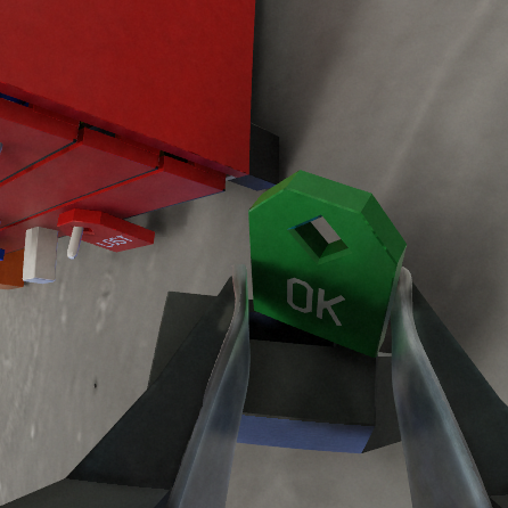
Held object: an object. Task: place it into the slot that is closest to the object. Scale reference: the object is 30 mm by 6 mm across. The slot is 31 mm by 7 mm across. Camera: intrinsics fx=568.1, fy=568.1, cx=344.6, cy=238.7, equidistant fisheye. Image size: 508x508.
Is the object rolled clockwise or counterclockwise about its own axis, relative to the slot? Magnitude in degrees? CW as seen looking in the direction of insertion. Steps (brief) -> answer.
Across its leading end, its midline runs from [259, 301] to [380, 348]
Matched to the slot, that would run from [252, 319] to [384, 330]
So it's rolled about 20° clockwise
Final answer: 20° clockwise

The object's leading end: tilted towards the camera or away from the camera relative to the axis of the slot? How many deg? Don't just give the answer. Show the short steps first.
If it were straight, the object would be seen about 25° from end-on
It's seen about 36° from end-on
Its back end leans 36 - 25 = 11° away from the camera, so its leading end points towards the camera
Final answer: 11° towards

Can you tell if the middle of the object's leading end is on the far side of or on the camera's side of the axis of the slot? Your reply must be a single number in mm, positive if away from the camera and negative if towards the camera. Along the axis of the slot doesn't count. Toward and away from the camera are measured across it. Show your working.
Leading end at [318, 325], slot at [271, 327]
Gap along the axis ≈ 5.3 mm
Pushed straight in, it lands at [317, 334]
Its miss has a component of 6.9 px towards the camera
Scale that way ≈ 3.88 px/mm
Offset = 6.9 / 3.88 = 1.8 mm
Final answer: -1.8

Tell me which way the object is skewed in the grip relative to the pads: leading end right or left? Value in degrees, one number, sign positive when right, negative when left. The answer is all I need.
0

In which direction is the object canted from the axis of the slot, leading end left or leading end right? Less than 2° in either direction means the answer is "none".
none

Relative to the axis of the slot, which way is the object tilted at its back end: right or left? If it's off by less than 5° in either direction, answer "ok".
ok

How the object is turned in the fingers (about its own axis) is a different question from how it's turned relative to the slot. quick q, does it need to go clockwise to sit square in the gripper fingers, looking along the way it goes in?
no

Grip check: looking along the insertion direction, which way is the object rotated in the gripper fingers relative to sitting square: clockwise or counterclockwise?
Clockwise
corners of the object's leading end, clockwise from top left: [265, 292], [384, 338], [375, 359], [253, 310]
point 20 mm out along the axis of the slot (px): [268, 287]
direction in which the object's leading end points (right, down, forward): [-0.08, 0.70, 0.71]
